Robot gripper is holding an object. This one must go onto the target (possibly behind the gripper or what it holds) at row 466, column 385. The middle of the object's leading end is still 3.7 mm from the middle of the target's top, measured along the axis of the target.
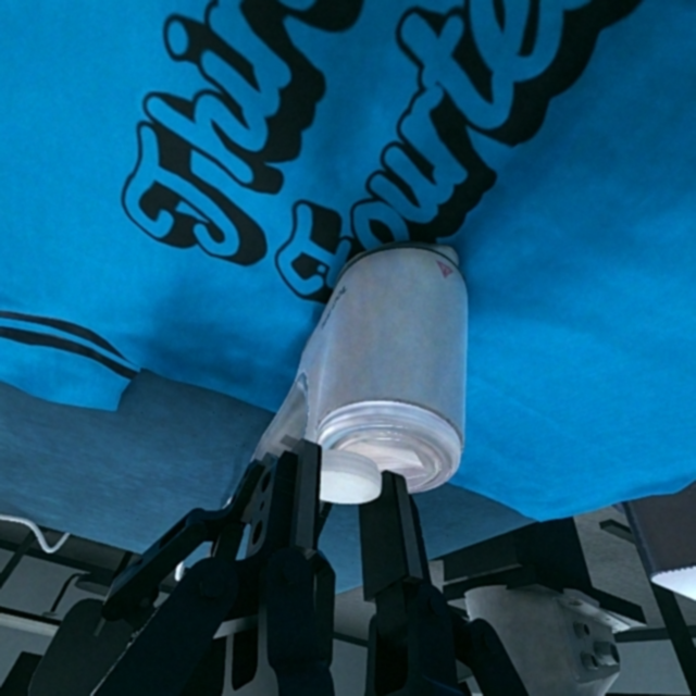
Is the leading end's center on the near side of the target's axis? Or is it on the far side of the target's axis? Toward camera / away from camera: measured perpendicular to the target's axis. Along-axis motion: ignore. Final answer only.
near side
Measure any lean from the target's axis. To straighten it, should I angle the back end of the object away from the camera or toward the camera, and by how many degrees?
Toward the camera, 4 degrees
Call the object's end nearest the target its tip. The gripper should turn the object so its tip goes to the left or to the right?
So the tip goes to the right.
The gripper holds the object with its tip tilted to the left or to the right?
The tip is tilted to the left.
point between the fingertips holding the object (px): (341, 485)
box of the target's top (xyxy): [334, 437, 438, 491]
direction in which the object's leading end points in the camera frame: [0.10, -0.75, 0.65]
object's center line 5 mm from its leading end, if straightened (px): (339, 479)
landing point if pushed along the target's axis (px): (343, 457)
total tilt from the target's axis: 5°
